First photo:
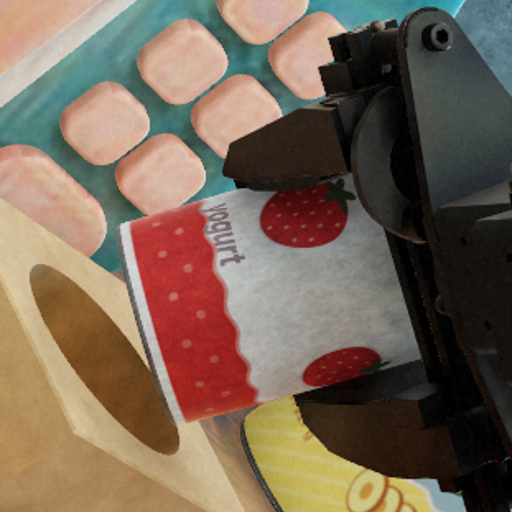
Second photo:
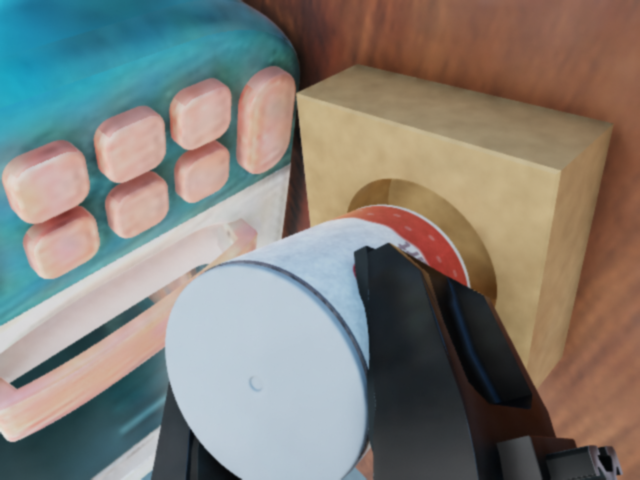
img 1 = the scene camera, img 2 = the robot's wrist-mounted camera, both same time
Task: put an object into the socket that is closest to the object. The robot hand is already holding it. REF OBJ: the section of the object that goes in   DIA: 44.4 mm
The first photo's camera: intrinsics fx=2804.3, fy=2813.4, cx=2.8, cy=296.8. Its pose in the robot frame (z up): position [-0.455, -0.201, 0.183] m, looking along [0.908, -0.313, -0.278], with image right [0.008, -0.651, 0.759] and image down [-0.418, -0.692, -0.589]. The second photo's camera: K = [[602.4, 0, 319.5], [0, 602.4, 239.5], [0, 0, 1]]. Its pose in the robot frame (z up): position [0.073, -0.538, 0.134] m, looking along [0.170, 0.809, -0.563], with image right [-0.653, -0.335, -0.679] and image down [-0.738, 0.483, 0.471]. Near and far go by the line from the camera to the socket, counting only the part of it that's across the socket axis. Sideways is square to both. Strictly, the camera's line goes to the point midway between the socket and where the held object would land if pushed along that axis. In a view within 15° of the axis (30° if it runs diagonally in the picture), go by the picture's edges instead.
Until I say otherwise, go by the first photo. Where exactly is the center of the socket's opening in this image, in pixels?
(105, 358)
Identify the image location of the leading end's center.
(144, 326)
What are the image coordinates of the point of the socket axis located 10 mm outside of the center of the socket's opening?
(141, 330)
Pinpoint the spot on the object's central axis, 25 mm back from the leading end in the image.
(259, 293)
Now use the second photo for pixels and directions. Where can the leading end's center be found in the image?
(389, 286)
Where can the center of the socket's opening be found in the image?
(414, 261)
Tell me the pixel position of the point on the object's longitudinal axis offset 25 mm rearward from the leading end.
(345, 318)
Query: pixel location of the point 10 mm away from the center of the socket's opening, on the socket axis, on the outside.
(392, 280)
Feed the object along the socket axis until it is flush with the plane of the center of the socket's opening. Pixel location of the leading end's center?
(415, 264)
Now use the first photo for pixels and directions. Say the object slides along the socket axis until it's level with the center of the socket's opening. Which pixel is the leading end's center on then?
(103, 357)
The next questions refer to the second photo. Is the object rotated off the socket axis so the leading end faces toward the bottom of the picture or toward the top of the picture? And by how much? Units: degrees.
2.0° down
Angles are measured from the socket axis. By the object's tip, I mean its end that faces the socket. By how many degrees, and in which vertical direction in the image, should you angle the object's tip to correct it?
2.0° up
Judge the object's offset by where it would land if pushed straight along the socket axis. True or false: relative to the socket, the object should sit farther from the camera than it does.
False
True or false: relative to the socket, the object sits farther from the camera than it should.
True
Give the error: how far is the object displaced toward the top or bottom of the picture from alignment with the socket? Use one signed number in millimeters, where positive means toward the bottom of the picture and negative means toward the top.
+1 mm
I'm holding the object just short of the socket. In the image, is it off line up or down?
down
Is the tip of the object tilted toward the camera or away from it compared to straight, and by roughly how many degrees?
Away from the camera, 23.2°
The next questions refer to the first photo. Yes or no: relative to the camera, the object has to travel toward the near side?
No
